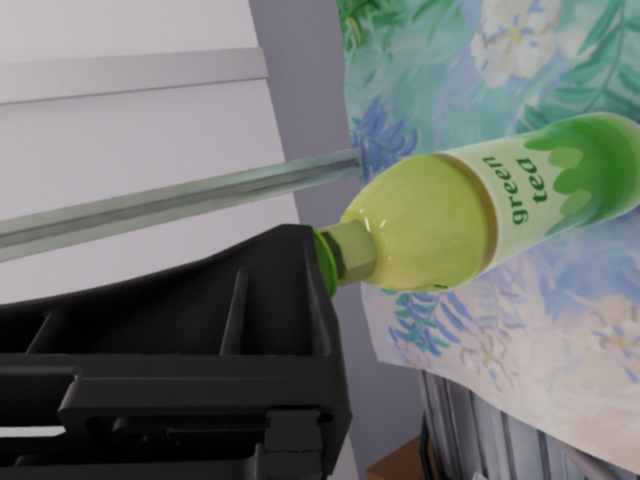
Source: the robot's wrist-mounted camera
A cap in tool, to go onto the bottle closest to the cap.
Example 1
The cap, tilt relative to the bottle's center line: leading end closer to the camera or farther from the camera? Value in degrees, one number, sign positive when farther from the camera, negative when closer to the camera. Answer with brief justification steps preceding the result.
If it were straight, the cap would be seen about 67° from end-on
It's seen about 62° from end-on
Its back end leans 67 - 62 = 5° closer to the camera, so its leading end points farther from the camera
Final answer: 5
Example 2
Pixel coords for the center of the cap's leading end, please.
(313, 263)
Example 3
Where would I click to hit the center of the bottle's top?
(329, 257)
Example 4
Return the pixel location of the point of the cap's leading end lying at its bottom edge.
(327, 301)
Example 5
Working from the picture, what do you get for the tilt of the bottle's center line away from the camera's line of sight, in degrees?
64
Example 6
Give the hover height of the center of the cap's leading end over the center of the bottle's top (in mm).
7.6
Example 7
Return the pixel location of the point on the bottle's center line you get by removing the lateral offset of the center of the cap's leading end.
(313, 262)
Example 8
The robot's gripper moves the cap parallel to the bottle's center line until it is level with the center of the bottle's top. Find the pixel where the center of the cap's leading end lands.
(329, 257)
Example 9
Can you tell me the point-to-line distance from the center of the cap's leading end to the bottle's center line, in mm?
0.1
